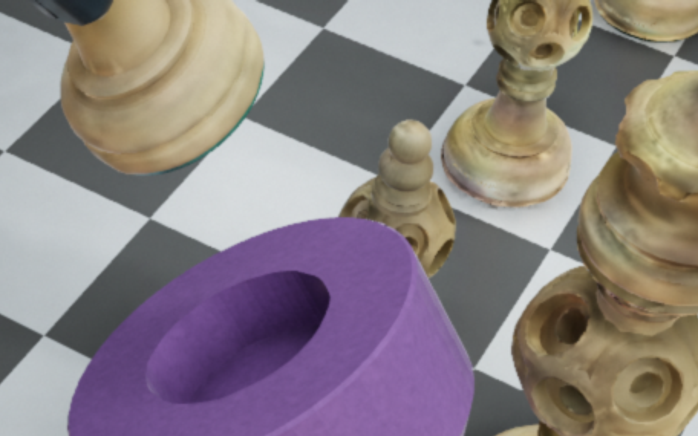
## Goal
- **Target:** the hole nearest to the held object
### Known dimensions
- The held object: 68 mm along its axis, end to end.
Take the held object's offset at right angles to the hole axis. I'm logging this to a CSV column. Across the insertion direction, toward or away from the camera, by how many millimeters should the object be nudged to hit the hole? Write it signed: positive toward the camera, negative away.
2.0
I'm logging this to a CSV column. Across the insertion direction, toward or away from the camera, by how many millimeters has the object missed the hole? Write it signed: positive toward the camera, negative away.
-2.0
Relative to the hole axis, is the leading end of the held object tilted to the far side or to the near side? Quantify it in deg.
Far side, 20.9°
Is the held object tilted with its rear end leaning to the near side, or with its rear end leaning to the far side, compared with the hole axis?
Near side
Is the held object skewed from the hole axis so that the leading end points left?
No
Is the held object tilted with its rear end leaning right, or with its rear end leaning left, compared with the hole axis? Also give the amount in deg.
Left, 9.7°
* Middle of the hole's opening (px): [235, 335]
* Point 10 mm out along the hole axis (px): [204, 285]
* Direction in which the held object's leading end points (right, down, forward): [0.47, 0.48, 0.74]
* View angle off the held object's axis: 50.5°
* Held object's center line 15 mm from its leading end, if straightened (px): [125, 4]
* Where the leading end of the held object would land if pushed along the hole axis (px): [293, 293]
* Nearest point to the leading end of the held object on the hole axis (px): [114, 138]
